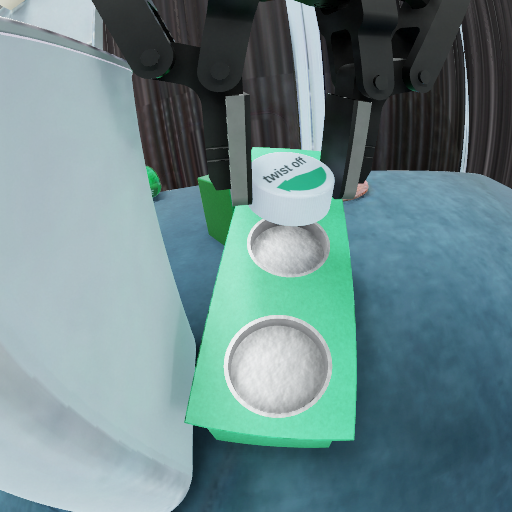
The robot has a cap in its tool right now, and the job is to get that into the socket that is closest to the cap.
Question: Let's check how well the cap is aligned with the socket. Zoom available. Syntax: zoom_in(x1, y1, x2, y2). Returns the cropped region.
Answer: zoom_in(160, 140, 350, 330)
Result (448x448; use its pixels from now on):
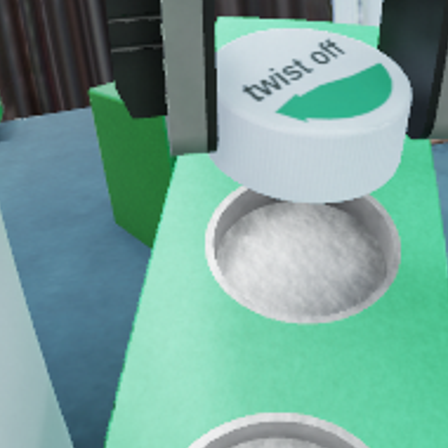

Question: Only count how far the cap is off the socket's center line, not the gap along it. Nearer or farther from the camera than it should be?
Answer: farther

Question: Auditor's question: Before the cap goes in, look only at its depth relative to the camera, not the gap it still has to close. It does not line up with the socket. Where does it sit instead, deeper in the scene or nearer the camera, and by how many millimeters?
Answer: Deeper in the scene, 3.3 mm

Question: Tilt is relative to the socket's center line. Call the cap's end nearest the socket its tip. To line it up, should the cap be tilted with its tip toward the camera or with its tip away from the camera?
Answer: Tilt it 4.0° with its tip away from the camera.

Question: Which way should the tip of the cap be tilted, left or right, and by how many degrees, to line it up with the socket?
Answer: Right, 2.9 degrees

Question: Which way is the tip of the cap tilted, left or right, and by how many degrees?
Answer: Left, 2.9 degrees

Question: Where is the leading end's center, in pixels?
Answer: (302, 136)

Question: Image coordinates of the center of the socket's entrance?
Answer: (303, 239)

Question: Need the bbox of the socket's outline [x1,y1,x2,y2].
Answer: [213, 176, 393, 316]

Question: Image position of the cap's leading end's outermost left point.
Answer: (204, 126)

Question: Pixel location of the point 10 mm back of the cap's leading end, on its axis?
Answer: (309, 85)

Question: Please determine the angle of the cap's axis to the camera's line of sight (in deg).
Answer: 53.9°

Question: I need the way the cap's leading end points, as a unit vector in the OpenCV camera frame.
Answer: [-0.02, 0.65, 0.76]

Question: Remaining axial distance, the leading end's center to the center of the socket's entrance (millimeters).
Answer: 22.6 mm

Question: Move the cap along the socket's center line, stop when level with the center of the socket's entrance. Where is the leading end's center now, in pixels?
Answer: (296, 226)
